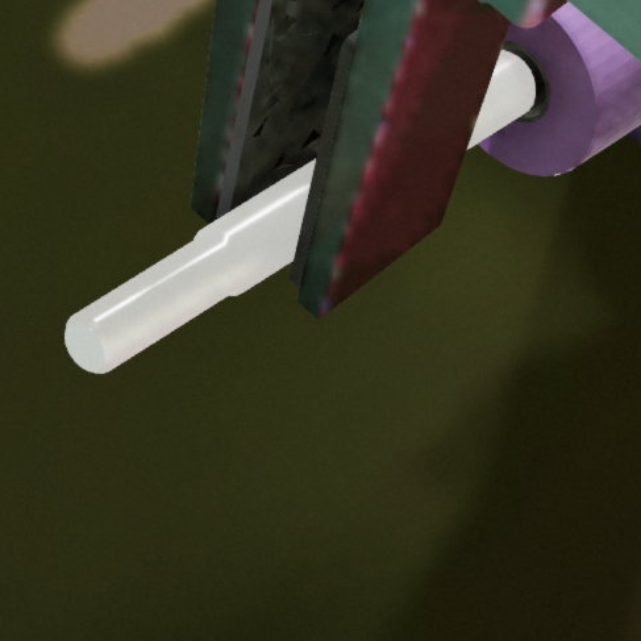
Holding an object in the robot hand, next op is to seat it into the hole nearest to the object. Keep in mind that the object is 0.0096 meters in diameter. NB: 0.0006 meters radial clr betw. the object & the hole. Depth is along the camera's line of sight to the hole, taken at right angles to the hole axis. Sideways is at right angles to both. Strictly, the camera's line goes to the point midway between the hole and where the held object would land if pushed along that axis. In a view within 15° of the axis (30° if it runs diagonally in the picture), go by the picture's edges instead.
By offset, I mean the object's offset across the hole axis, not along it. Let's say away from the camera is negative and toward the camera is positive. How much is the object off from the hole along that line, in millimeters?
+2 mm
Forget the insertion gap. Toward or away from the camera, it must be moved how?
Away from the camera
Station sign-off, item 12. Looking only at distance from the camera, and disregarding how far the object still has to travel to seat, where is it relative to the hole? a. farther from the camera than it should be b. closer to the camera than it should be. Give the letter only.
b
